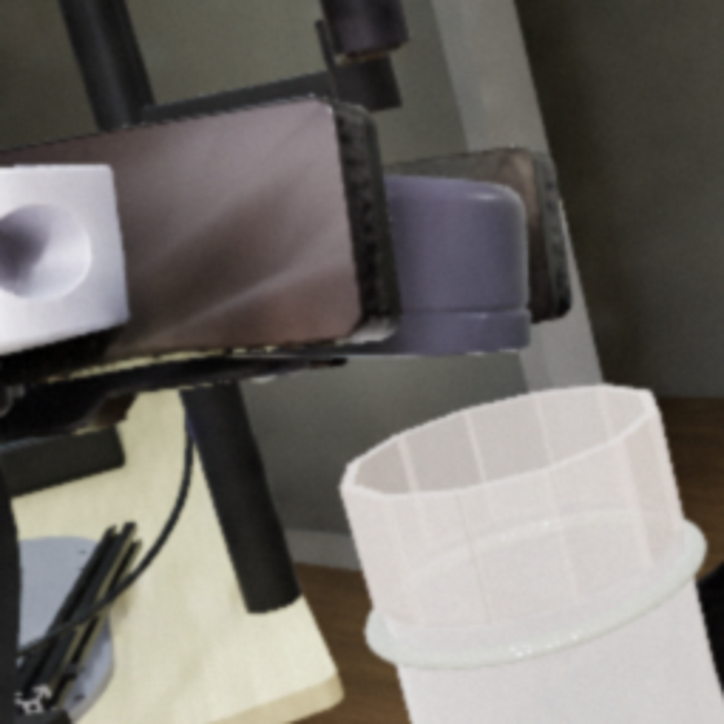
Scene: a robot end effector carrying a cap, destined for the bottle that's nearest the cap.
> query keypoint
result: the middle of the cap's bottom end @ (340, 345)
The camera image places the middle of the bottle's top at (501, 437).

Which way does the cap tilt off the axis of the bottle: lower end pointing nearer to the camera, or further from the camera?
Nearer

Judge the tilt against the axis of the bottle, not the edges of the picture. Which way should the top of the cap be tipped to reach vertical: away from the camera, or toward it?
toward

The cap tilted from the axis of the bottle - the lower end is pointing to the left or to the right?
Left

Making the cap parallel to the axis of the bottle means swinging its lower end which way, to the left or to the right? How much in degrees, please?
Right, 15°
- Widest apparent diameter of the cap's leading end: 397 px
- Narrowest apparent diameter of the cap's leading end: 25 px
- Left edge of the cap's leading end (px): (133, 344)
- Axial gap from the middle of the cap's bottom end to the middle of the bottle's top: 13.6 mm
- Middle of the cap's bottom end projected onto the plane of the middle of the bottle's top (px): (372, 462)
